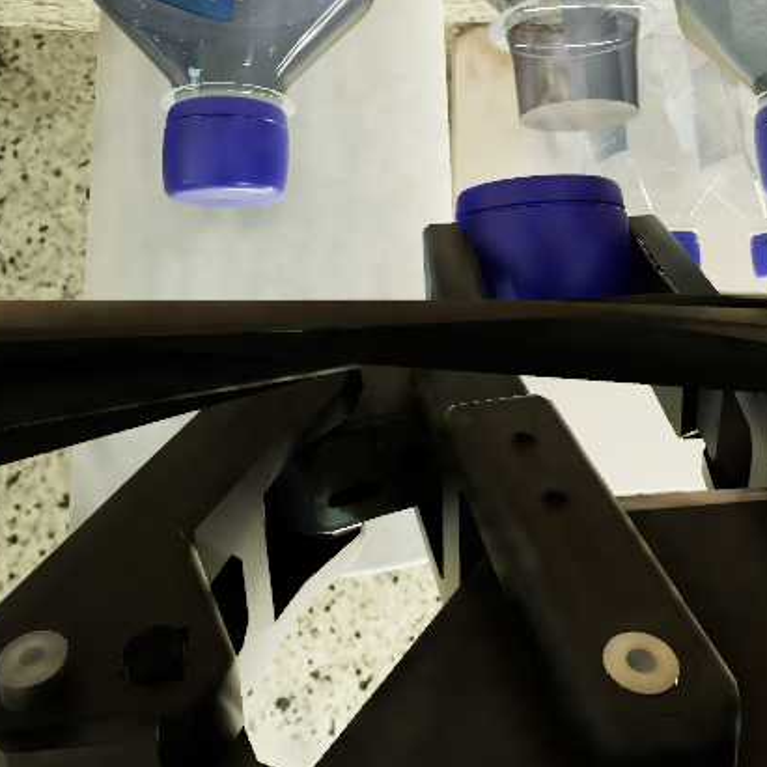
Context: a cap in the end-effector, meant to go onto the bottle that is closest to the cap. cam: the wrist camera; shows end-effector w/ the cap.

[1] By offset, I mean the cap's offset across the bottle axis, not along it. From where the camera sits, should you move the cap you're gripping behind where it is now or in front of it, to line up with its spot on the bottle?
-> Behind
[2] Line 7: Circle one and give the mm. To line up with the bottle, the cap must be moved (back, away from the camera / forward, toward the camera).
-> Back, away from the camera, 12.5 mm
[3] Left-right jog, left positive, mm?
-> -8.5 mm
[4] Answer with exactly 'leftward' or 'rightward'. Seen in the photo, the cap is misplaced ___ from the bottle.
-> leftward
